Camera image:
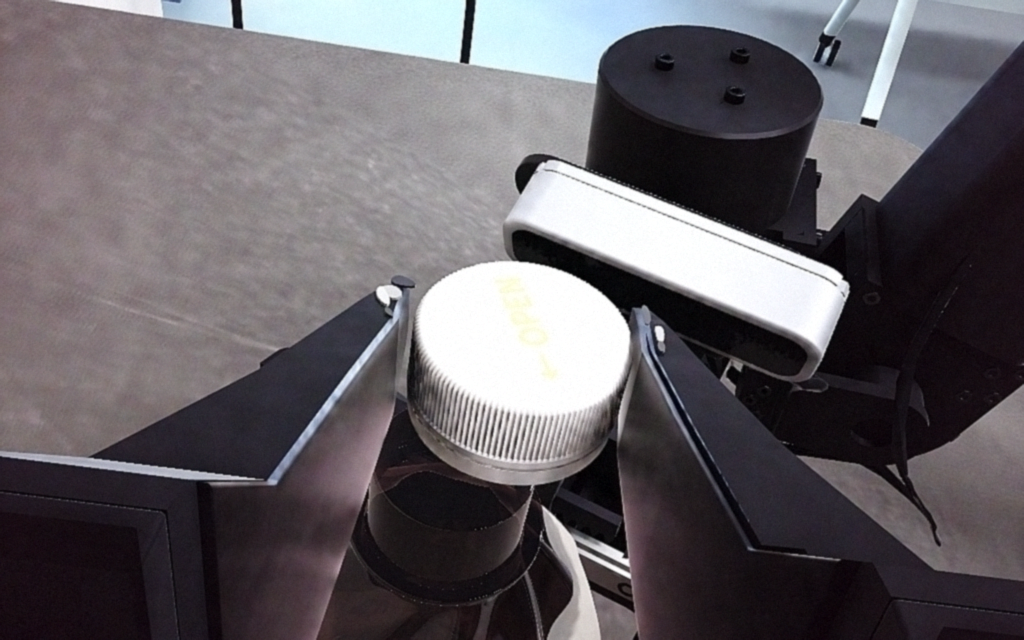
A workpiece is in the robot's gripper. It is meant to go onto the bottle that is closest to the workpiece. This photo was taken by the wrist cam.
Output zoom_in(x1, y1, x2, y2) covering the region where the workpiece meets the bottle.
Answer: zoom_in(200, 190, 650, 640)
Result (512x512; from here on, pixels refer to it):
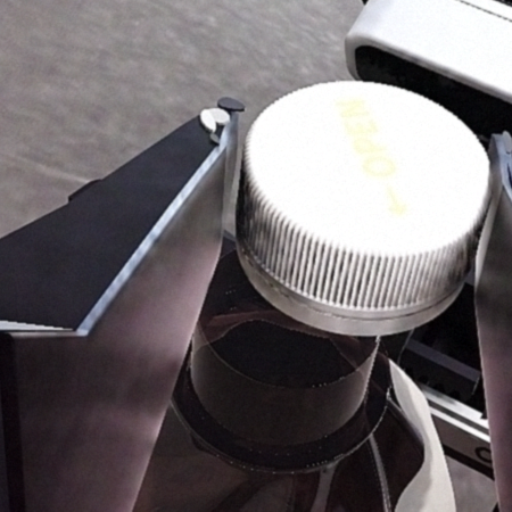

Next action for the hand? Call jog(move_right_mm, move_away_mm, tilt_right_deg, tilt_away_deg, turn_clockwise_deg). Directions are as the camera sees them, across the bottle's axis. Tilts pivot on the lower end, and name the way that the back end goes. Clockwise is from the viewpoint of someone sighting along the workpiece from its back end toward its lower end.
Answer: jog(-6.2, -4.7, 1, -2, 0)
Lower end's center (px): (353, 242)
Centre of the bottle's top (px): (290, 307)
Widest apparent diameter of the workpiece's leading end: 235 px
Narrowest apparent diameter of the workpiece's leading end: 171 px
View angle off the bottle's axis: 38 deg
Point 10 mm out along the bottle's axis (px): (299, 257)
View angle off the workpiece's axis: 44 deg
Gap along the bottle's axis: 9 mm
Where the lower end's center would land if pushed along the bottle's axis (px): (342, 288)
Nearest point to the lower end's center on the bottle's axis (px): (298, 260)
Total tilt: 2 deg
